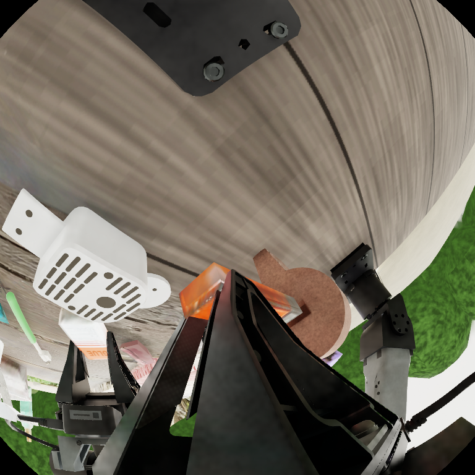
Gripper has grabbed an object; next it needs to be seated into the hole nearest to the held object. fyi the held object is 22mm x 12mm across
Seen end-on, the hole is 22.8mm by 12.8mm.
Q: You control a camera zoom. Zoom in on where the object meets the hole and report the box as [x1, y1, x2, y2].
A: [240, 250, 340, 350]
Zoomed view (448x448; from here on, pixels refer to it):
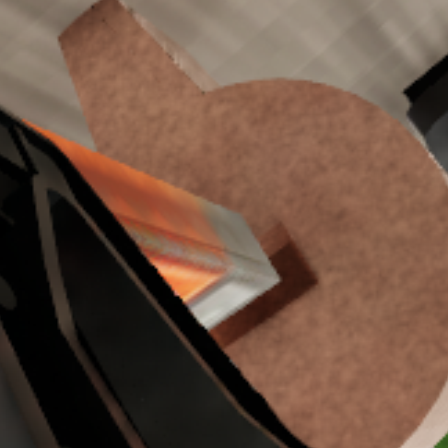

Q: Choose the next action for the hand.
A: Move the object 1.7 mm toward the top of the picture and 1.6 mm to the far side. Then push it straight in.
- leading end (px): (201, 289)
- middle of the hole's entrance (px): (245, 291)
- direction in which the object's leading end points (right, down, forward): [0.60, 0.40, 0.70]
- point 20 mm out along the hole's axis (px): (195, 275)
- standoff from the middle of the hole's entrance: 19.6 mm
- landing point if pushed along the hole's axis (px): (250, 303)
